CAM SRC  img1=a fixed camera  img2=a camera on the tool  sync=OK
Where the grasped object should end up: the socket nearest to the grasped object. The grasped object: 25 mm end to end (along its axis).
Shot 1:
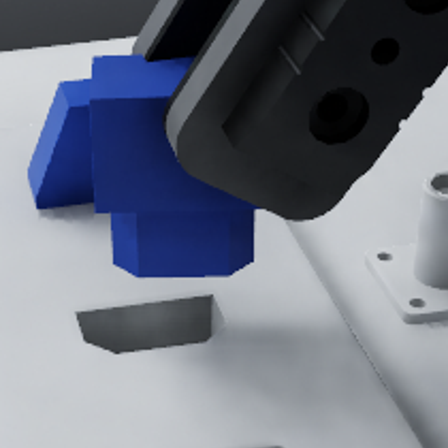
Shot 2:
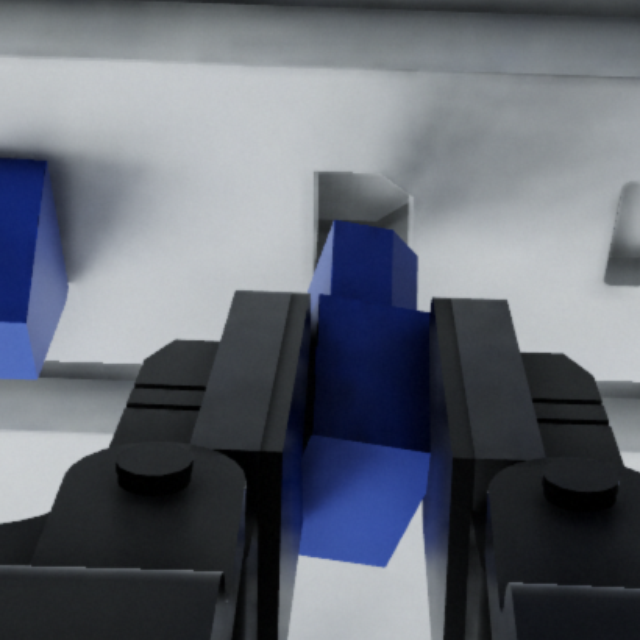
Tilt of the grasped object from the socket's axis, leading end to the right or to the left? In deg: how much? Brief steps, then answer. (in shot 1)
Leading end at [182, 257]
20 mm back along its center line: [181, 115]
If it were straight, that would be at [183, 115]
The difference has a component of 2.3 px to the left
At about 8.49 px/mm, that's 2.3 / 8.49 = 0.3 mm
Its back end leans asin(0.3 / 20) = 1° that way, so its leading end points to the right
So: right, 1°
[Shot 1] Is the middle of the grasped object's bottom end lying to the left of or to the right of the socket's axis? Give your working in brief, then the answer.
Leading end at [182, 257], socket at [152, 324]
Gap along the axis ≈ 9.7 mm
Pushed straight in, it lands at [182, 319]
Its miss has a component of 29.8 px to the right
Scale that way ≈ 7.69 px/mm
Offset = 29.8 / 7.69 = 3.9 mm
So: right
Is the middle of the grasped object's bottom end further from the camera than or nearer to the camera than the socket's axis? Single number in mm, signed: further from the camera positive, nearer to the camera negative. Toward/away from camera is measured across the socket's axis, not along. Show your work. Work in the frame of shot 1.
Shot 1: leading end at [182, 257], socket at [152, 324]
Shot 2: leading end at [358, 281], socket at [362, 232]
Let g be the gap along the axis, d the offset away from shot 1's camera, and s the offset to the right in shot 1
s ≈ 3.9 mm
In shot 1 it looks 8.5 mm out along the axis: 0.82 g + 0.58 d - 0.01 s = 8.5
In shot 2 it looks -0.2 mm across the axis (right is positive): -0.97 d + 0.22 s = -0.2
Solving: g = 9.6 mm, d = 1.1 mm
So: +1.1
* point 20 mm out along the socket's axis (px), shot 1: [151, 191]
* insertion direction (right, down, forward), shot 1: [0.06, 0.84, 0.54]
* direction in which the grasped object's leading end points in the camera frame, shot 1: [0.07, 0.84, 0.54]
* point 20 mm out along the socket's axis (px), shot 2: [356, 390]
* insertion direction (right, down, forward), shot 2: [0.03, -0.74, 0.68]
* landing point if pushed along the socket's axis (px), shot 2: [361, 208]
